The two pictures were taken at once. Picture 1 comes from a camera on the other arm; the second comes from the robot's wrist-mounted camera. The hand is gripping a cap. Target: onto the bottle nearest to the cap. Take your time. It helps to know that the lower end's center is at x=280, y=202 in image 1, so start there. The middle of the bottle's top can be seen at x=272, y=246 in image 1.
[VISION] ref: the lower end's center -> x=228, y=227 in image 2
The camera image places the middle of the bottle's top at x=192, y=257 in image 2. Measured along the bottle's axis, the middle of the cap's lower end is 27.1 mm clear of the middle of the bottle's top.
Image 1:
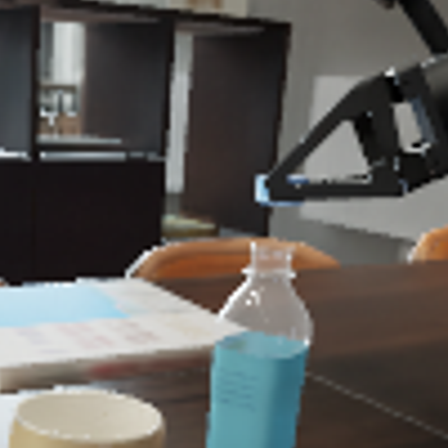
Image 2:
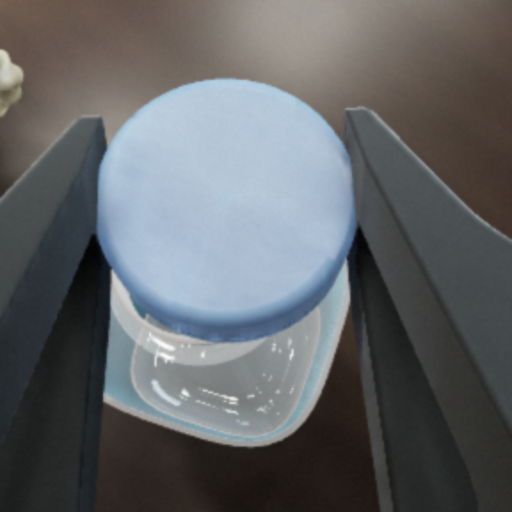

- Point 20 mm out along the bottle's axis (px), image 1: x=275, y=214
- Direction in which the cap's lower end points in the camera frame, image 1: [-0.04, 0.94, 0.34]
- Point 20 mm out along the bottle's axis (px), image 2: x=181, y=228
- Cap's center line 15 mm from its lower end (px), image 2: x=225, y=197
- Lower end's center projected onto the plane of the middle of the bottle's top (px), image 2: x=234, y=266
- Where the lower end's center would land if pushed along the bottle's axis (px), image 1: x=275, y=245
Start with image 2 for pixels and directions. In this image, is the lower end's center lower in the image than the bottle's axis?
Yes
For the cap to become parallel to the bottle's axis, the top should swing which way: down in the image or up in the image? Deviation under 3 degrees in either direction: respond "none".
none
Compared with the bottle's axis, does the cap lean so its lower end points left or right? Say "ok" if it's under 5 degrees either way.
ok
